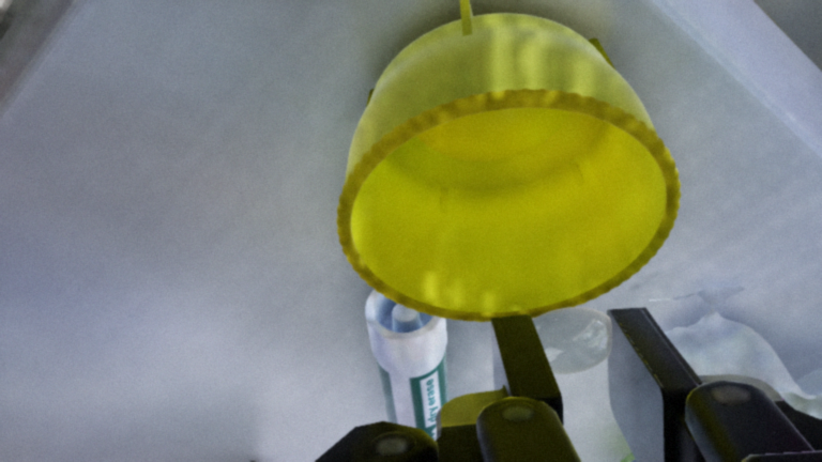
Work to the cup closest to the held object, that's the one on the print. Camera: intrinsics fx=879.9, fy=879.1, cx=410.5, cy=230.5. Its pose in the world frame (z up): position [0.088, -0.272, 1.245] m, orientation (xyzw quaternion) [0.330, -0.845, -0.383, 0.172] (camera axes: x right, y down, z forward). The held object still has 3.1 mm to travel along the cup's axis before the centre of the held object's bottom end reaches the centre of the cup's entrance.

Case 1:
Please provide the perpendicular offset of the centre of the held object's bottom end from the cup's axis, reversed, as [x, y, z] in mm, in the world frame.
[28.3, -10.6, 0.0]

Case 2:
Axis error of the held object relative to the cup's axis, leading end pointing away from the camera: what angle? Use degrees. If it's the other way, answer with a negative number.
-4

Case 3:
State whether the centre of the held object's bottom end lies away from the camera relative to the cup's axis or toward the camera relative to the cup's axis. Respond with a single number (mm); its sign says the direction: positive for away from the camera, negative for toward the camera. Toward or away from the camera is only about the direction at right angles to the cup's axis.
+29.4

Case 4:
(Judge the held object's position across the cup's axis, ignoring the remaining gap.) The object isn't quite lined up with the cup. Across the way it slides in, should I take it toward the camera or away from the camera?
toward

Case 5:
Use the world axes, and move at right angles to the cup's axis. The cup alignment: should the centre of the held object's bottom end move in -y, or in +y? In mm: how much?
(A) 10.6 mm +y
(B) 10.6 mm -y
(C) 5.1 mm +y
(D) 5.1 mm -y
B

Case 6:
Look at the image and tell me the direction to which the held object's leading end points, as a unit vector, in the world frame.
[0.06, -0.03, -1.00]

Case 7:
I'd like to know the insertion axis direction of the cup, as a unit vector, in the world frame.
[0.00, 0.00, -1.00]
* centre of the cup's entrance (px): [508, 226]
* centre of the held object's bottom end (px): [565, 328]
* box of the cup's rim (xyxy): [351, 110, 666, 316]
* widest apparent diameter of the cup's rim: 317 px
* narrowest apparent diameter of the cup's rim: 203 px
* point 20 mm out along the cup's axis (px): [522, 322]
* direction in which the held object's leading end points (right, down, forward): [-0.06, -0.80, 0.60]
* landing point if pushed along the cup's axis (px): [563, 315]
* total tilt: 4 degrees
